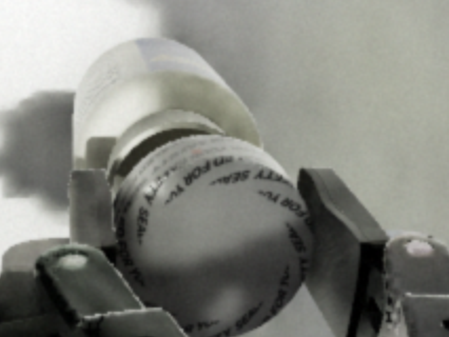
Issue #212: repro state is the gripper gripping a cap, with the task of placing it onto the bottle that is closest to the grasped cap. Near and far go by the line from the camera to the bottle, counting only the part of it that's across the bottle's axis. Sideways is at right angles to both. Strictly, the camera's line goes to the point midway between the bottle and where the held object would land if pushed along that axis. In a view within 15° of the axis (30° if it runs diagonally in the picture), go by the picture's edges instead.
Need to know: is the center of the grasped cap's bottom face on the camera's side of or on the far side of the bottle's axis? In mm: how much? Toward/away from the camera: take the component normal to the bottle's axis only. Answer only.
4 mm to the far side
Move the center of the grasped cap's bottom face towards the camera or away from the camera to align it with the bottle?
towards
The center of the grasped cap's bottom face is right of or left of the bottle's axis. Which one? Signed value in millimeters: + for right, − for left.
2
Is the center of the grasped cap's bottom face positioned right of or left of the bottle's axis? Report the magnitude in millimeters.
2 mm right
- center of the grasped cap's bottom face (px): (200, 218)
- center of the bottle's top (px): (180, 195)
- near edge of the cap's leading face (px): (169, 141)
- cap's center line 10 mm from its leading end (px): (208, 238)
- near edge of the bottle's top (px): (153, 127)
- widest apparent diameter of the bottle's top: 152 px
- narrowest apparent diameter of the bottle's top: 142 px
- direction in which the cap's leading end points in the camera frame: [-0.02, -0.29, 0.96]
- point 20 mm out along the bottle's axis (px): (193, 229)
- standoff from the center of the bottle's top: 7 mm
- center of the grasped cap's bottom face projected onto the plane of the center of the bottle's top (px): (196, 207)
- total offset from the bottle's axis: 4 mm
